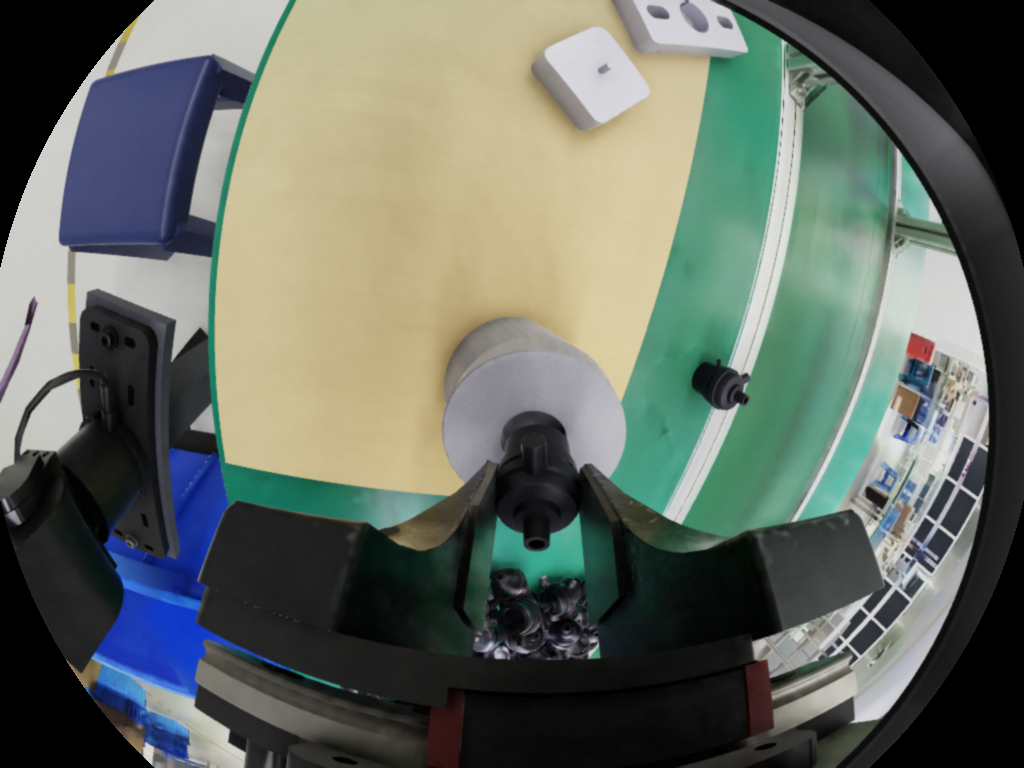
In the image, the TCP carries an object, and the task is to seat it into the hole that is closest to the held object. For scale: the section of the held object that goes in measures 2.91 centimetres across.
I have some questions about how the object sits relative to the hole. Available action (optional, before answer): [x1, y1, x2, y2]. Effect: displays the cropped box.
[420, 370, 660, 610]
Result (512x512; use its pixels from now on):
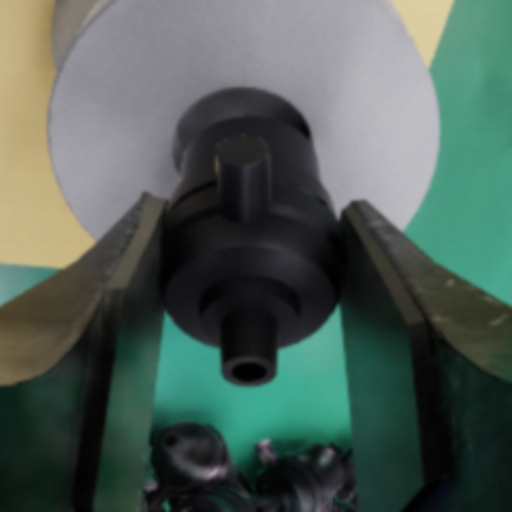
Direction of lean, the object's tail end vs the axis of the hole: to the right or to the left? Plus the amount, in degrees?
1 degree right
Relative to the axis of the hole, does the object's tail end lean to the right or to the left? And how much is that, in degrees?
1 degree right
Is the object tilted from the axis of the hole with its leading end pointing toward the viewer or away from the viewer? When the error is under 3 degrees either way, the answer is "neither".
Toward
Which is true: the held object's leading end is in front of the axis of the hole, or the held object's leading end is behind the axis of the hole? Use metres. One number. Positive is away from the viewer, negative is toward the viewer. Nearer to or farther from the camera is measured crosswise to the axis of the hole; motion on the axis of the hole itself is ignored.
0.002
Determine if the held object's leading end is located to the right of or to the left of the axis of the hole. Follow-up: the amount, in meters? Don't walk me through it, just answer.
0.002 m right
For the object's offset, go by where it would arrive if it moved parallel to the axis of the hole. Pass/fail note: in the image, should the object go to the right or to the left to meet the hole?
To the left
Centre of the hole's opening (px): x=242, y=151
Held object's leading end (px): x=250, y=170
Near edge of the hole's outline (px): x=244, y=86
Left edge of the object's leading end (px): x=181, y=169
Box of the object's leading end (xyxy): [182, 115, 318, 219]
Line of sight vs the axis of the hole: 30 degrees
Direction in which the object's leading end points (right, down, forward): [0.06, -0.50, 0.86]
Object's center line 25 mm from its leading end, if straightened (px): x=248, y=241
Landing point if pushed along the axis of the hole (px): x=250, y=158
